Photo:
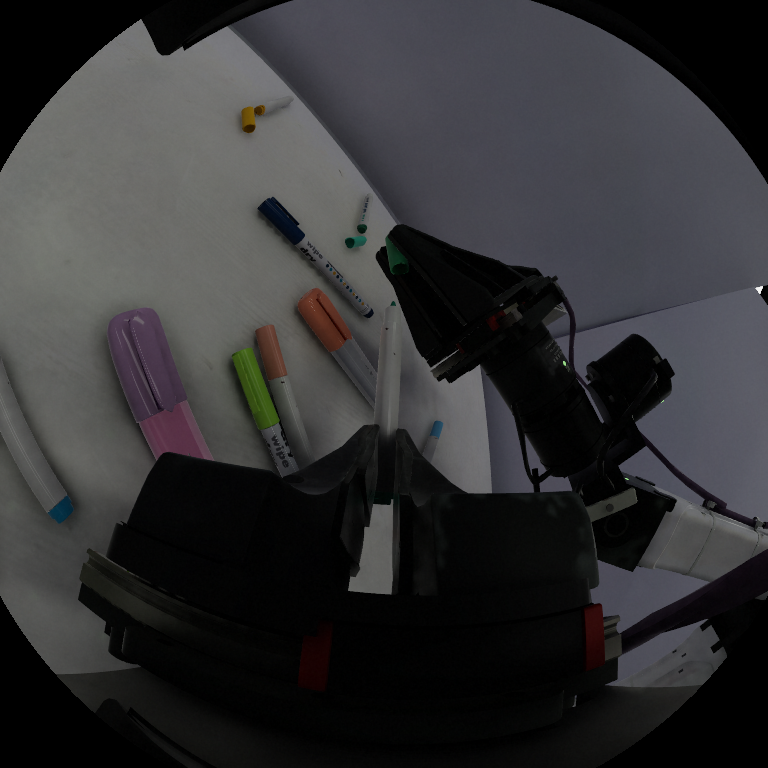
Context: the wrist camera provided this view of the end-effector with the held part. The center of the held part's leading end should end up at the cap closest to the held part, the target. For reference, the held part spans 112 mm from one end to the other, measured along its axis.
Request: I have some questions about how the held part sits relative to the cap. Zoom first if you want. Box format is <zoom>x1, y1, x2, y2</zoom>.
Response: <zoom>320, 260, 430, 370</zoom>
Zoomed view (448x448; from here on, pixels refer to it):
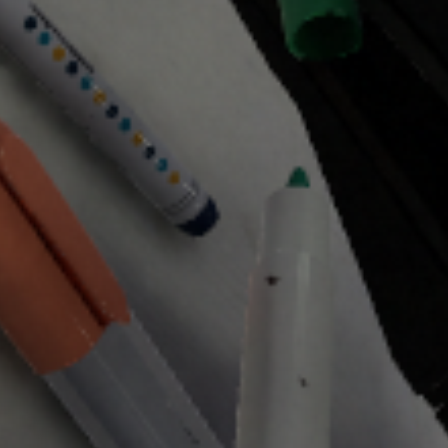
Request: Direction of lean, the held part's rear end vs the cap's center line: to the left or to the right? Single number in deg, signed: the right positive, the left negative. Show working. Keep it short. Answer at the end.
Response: Leading end at (299, 168)
30 mm back along its center line: (288, 349)
If it were straight, that would be at (327, 348)
The difference has a component of 38.8 px to the left
At about 7.56 px/mm, that's 38.8 / 7.56 = 5.1 mm
Its rear end leans asin(5.1 / 30) = 10° that way, so its leading end points to the right
Answer: -10
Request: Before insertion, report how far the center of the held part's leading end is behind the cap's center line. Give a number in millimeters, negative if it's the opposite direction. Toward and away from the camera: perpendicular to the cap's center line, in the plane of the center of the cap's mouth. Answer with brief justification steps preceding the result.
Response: Leading end at (299, 168), cap at (326, 37)
Gap along the axis ≈ 22.9 mm
Pushed straight in, it lands at (280, 53)
Its miss has a component of 8.7 px away from the viewer
Scale that way ≈ 4.32 px/mm
Offset = 8.7 / 4.32 = 2.0 mm
Answer: 2.0
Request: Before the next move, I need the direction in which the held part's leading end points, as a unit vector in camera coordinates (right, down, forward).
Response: [0.06, -0.93, 0.37]
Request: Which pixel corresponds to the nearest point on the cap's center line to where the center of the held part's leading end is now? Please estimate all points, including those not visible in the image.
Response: (348, 151)
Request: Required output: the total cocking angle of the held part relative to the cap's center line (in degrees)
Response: 10 degrees
